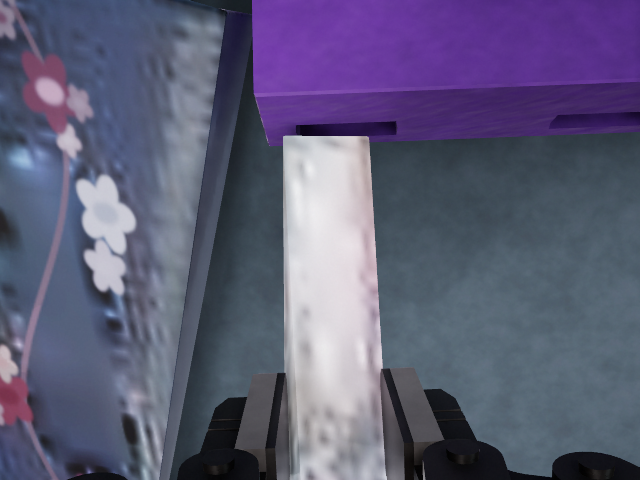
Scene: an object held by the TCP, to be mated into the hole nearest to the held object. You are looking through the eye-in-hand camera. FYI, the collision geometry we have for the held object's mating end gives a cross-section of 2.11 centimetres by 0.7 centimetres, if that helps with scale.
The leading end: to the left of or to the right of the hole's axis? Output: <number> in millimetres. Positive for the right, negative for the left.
-5.0
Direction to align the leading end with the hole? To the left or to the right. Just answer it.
Right
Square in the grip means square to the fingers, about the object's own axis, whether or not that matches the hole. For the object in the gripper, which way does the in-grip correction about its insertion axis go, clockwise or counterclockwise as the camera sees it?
counterclockwise
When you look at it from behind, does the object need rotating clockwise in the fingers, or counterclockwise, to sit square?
counterclockwise
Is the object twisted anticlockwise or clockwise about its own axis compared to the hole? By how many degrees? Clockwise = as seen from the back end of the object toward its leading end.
Clockwise, 9°
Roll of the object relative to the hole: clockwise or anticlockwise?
Clockwise
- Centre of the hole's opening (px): (346, 130)
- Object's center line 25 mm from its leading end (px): (328, 247)
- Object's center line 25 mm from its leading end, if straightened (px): (329, 247)
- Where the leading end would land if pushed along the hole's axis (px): (325, 130)
